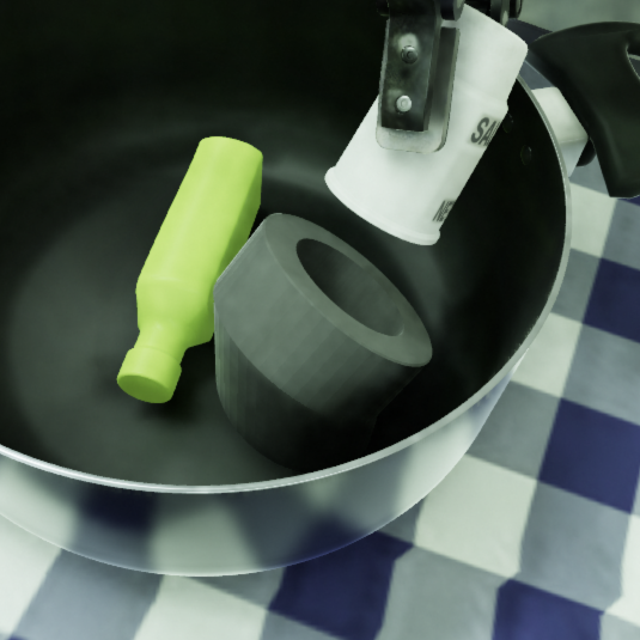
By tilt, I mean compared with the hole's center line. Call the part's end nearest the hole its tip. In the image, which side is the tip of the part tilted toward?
Right
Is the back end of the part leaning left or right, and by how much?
Left, 9°
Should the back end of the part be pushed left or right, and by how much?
Right, 9°
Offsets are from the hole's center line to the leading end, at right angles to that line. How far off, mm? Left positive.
10.1 mm
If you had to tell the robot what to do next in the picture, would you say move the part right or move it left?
I'd say move it right.
